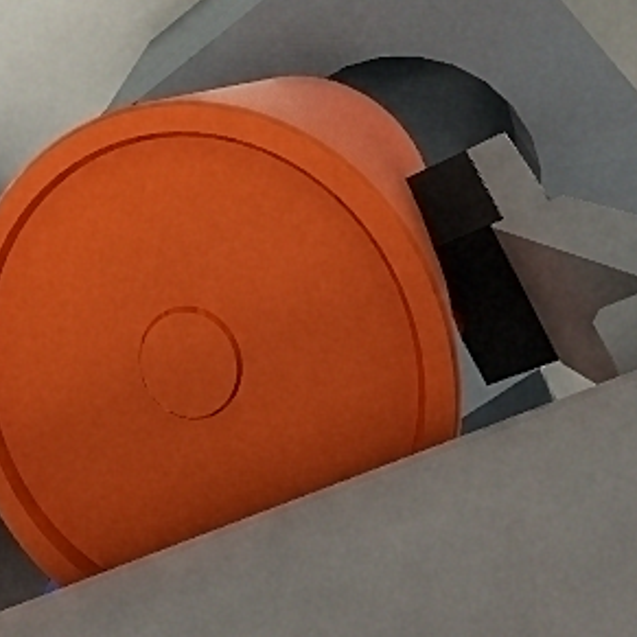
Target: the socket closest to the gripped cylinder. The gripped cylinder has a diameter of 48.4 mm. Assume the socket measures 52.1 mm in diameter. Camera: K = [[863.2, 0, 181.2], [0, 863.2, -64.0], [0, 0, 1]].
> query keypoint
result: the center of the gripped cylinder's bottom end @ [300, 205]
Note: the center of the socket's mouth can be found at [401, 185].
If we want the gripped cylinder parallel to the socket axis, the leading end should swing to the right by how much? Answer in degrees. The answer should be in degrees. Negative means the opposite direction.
-5
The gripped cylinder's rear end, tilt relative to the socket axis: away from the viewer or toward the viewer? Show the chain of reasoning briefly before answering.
Leading end at [300, 205]
50 mm back along its center line: [255, 269]
If it were straight, that would be at [302, 375]
The difference has a component of 99.5 px toward the viewer
At about 7.1 px/mm, that's 99.5 / 7.1 = 14.0 mm
Its rear end leans asin(14.0 / 50) = 16° that way, so its leading end points away from the viewer
Final answer: Toward
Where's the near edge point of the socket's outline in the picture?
[383, 56]
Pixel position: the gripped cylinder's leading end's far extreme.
[316, 341]
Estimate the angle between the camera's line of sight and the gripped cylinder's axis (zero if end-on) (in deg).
12°
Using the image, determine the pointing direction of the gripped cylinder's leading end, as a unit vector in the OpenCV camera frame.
[0.25, 0.13, 0.96]
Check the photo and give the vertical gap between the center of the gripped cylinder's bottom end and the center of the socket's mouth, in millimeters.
9.7 mm
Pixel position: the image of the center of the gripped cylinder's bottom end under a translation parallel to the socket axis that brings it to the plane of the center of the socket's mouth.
[300, 184]
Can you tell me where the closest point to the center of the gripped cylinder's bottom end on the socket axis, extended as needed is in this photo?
[408, 207]
